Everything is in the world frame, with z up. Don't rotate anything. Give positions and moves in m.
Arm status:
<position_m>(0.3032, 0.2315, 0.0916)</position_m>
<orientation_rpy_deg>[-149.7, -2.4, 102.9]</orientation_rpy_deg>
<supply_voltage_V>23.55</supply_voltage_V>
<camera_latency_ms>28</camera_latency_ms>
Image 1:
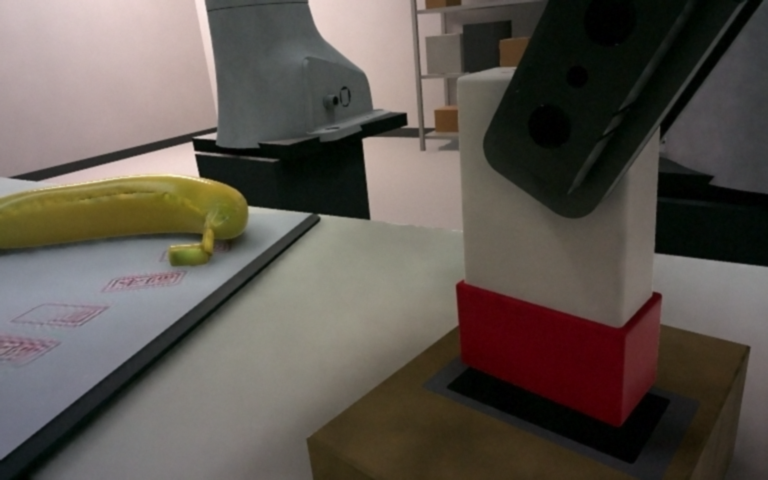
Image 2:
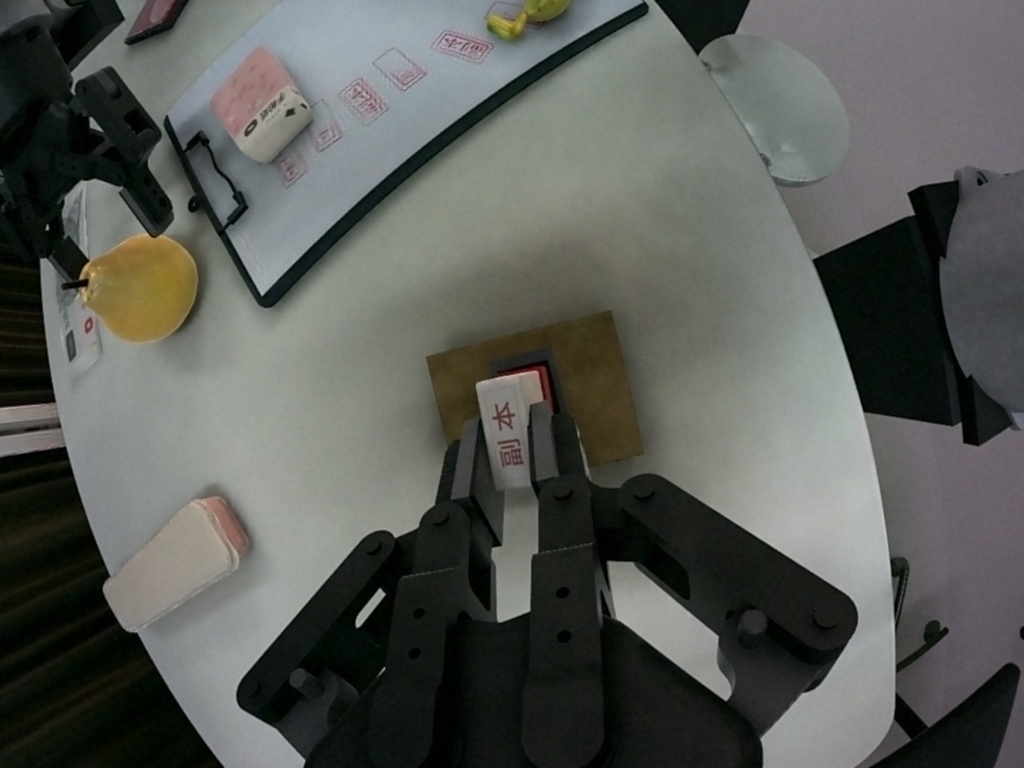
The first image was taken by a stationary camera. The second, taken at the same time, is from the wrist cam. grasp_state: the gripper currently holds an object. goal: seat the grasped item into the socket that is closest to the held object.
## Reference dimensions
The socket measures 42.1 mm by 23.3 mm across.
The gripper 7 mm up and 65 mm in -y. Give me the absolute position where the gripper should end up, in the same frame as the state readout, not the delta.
(0.3032, 0.1665, 0.0986)
